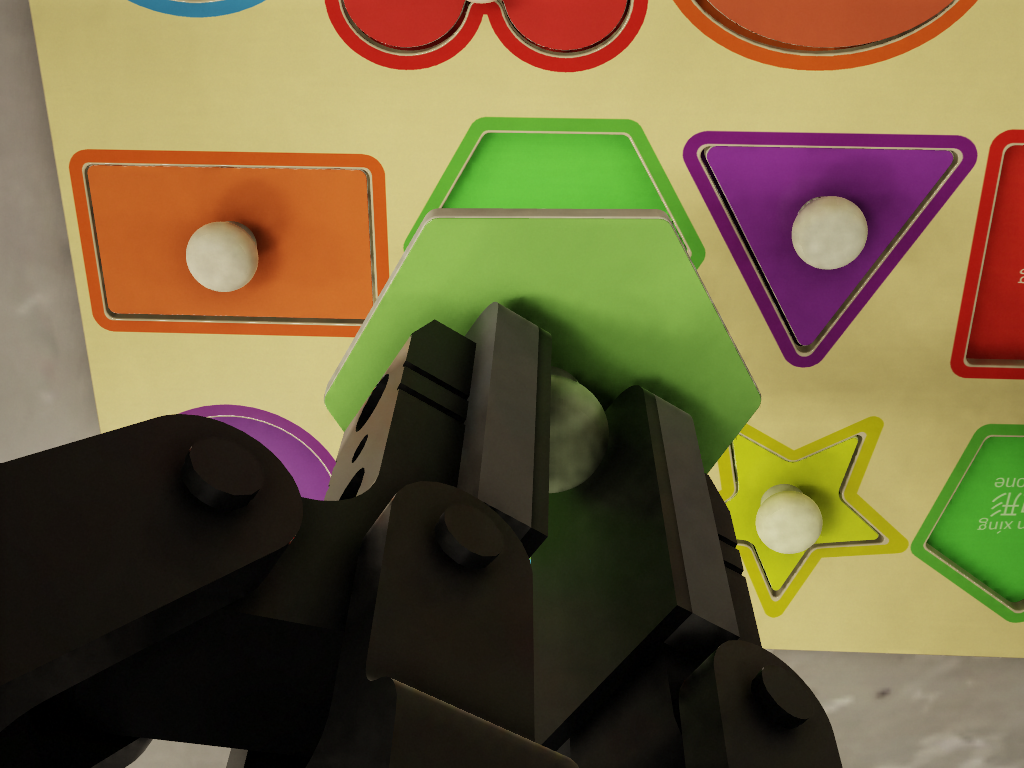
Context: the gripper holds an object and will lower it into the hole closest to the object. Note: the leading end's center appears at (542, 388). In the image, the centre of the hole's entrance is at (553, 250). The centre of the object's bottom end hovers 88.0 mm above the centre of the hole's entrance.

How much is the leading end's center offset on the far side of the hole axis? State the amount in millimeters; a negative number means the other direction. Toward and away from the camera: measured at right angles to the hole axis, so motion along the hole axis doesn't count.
-12.8
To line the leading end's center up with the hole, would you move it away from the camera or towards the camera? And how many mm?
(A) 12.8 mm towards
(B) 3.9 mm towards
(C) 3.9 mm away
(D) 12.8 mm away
D
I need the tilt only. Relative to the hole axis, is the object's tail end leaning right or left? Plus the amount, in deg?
4.4° right
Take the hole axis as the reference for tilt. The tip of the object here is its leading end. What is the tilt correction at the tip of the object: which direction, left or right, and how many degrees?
Right, 4.4°
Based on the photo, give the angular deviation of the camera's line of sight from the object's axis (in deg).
27.2
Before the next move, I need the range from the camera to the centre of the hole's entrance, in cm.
22.1 cm
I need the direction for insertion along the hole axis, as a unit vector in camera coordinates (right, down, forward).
[0.05, -0.43, 0.90]
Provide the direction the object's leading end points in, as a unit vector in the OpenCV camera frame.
[-0.03, -0.45, 0.89]
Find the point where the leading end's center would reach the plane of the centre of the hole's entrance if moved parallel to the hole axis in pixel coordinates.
(554, 185)
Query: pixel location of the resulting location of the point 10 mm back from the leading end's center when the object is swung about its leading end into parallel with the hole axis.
(540, 428)
